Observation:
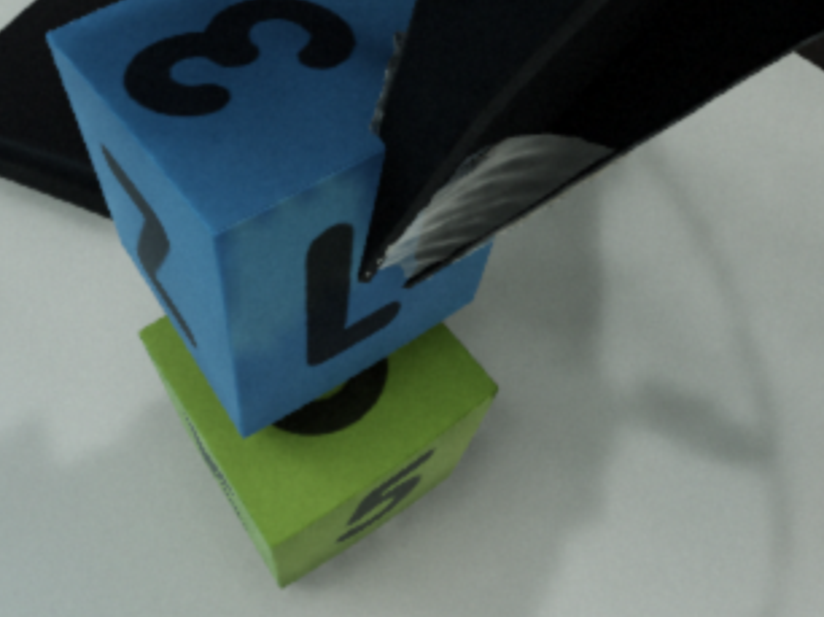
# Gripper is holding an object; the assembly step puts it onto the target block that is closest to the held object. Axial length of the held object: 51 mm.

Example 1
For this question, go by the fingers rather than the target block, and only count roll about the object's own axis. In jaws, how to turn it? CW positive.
+9°
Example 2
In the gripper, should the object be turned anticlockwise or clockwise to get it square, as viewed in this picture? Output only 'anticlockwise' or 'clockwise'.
clockwise
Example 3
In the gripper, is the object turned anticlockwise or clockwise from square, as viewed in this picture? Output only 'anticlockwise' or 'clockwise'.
anticlockwise
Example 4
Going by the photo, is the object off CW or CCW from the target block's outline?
It's off 2° CW.
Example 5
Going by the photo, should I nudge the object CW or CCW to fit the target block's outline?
Nudge it 2° CCW.
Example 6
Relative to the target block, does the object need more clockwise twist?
No.
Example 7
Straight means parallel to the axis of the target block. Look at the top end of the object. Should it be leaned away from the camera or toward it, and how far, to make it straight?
Toward the camera, 2 degrees
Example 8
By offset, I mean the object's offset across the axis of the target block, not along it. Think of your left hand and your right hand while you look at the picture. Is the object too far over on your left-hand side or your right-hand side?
It's too far over on the left-hand side.
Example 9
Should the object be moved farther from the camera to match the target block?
No
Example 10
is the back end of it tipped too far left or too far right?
right
